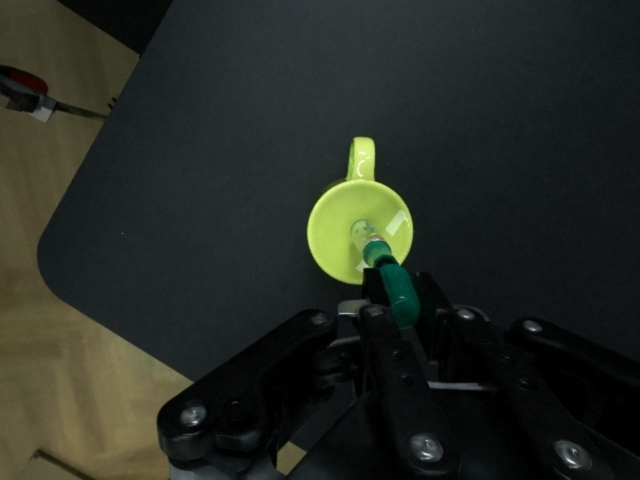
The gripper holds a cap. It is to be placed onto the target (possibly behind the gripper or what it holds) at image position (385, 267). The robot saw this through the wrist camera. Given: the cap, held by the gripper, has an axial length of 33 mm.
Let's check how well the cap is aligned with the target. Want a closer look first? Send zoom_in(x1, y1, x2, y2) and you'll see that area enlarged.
zoom_in(350, 240, 460, 350)
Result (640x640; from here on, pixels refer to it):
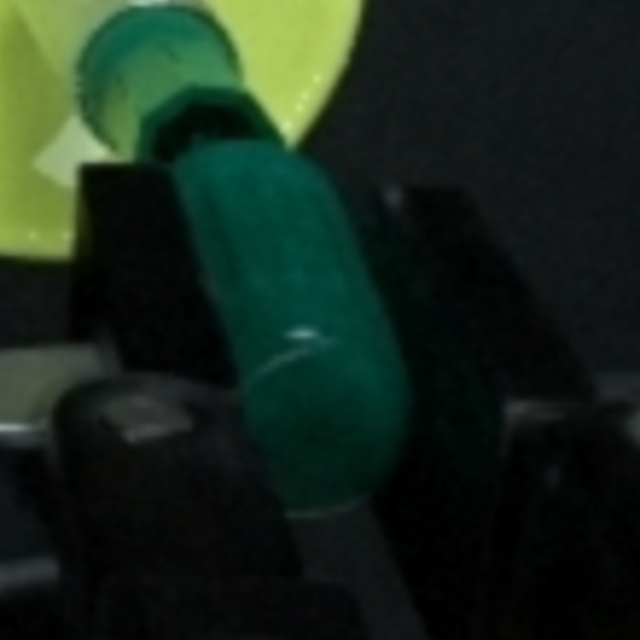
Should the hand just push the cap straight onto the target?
Not yet. Tilt the cap's rear end 6.8° toward the top of the picture, pivoting on its leading end. Shift the cap 1.4 mm left and 5.0 mm toward the top of the picture. Then slide it straight on.
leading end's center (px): [236, 239]
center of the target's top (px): [208, 159]
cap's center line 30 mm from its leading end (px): [300, 413]
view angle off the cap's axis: 24.2°
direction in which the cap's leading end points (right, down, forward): [0.04, -0.29, 0.96]
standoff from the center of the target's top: 6.2 mm
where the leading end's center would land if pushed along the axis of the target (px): [224, 218]
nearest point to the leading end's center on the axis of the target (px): [220, 178]
